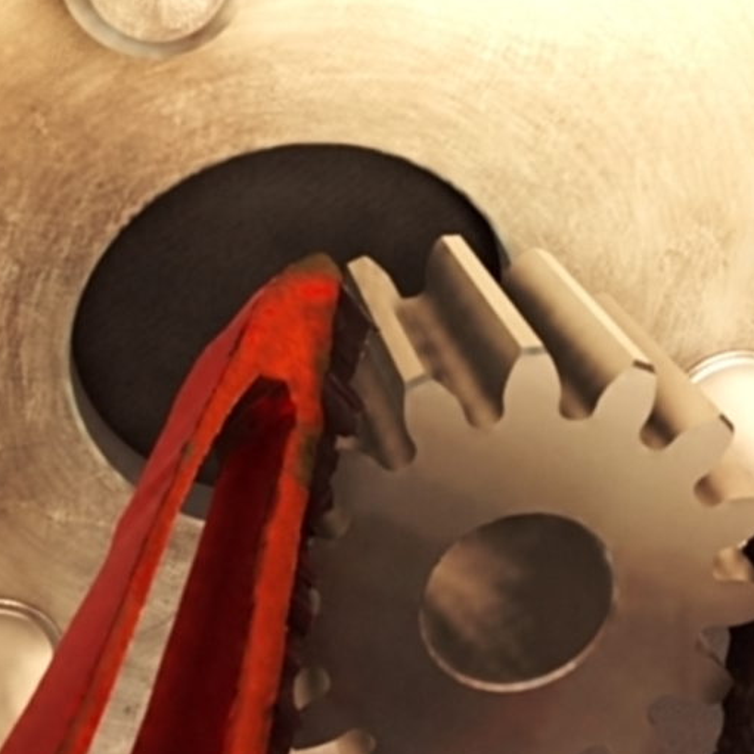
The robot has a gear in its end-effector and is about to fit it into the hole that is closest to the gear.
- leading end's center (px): x=441, y=446
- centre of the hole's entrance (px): x=302, y=354
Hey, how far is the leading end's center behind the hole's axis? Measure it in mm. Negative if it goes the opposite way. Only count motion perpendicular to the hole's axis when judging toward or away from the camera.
-1
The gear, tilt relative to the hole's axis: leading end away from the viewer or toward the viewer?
away
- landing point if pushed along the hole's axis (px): x=390, y=318
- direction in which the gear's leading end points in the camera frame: [-0.17, -0.30, 0.94]
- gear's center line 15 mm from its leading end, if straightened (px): x=485, y=554
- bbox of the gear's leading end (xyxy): [218, 234, 652, 637]
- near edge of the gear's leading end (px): x=376, y=248
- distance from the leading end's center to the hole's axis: 10 mm
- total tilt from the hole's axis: 9°
